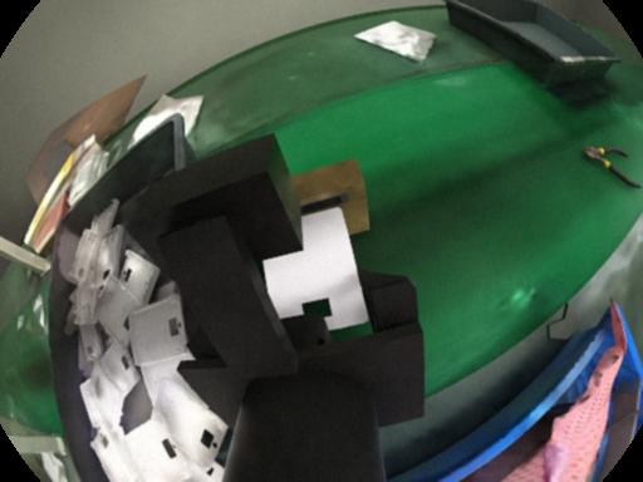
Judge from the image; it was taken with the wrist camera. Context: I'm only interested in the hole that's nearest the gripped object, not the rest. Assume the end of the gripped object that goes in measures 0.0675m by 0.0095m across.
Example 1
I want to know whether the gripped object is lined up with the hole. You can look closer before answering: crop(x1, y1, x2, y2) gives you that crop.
crop(180, 180, 380, 380)
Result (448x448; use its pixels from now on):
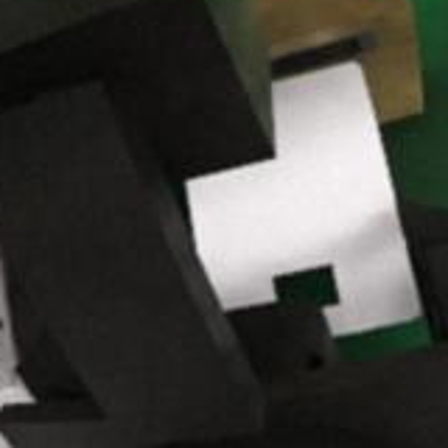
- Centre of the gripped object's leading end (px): [267, 88]
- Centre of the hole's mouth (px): [266, 70]
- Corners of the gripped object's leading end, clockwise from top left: [177, 108], [357, 59], [360, 69], [187, 116]
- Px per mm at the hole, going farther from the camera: 1.5
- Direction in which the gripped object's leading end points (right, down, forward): [-0.20, -0.93, 0.30]
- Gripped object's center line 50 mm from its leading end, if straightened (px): [292, 224]
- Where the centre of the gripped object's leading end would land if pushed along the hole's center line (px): [264, 70]
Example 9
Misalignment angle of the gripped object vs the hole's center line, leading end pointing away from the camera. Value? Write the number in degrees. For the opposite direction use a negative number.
-7
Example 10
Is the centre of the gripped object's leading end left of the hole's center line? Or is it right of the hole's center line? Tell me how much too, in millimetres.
Left, 0.6 mm
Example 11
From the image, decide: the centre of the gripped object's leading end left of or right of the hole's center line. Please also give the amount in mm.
Left, 0.6 mm
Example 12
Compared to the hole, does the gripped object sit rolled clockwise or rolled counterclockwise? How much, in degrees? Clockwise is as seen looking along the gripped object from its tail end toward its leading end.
0 degrees
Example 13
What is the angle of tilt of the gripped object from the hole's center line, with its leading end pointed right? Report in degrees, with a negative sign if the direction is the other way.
-1
